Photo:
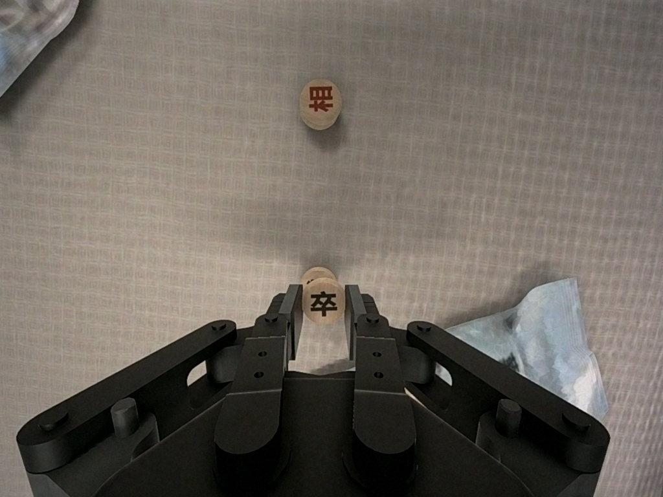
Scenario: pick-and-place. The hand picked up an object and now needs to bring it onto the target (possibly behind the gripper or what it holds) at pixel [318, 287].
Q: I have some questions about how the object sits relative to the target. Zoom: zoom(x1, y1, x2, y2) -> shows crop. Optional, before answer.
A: zoom(280, 220, 380, 320)
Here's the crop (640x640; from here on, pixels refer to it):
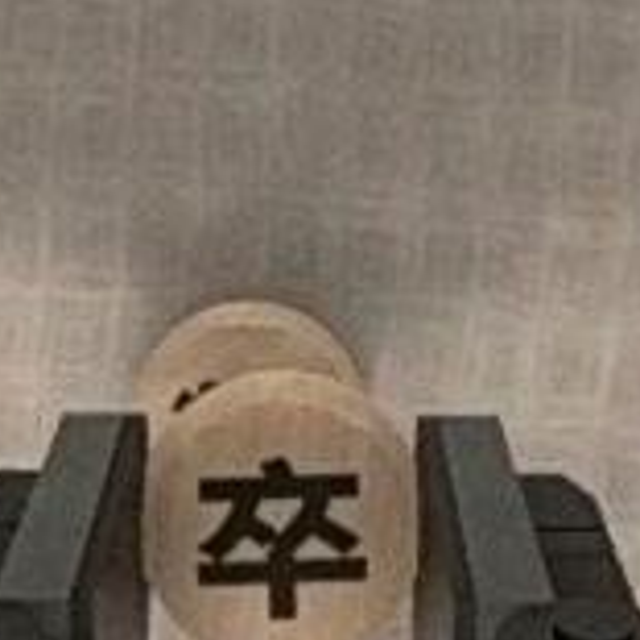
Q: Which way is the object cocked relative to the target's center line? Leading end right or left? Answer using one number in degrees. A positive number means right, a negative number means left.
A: 1
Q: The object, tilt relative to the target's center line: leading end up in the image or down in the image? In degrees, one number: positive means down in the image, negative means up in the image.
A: -1
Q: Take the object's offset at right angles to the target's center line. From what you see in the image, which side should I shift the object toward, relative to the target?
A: The left
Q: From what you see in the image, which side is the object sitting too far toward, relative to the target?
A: The right
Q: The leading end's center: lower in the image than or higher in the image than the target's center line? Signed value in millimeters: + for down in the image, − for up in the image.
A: -2
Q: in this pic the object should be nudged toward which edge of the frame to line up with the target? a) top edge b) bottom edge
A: b
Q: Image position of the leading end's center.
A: (282, 497)
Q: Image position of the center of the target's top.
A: (248, 431)
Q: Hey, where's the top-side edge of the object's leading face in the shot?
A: (282, 366)
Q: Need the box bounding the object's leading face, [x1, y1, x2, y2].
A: [148, 366, 416, 625]
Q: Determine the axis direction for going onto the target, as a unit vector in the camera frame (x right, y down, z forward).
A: [-0.03, -0.13, 0.99]
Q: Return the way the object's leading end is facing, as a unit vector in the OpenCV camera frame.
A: [-0.01, -0.15, 0.99]
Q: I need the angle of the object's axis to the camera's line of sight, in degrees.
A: 18
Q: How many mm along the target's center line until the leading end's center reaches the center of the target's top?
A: 30 mm
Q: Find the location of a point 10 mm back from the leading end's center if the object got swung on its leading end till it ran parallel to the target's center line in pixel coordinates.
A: (283, 534)
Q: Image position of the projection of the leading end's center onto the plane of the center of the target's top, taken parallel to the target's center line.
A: (280, 408)
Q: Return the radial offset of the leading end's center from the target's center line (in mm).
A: 4
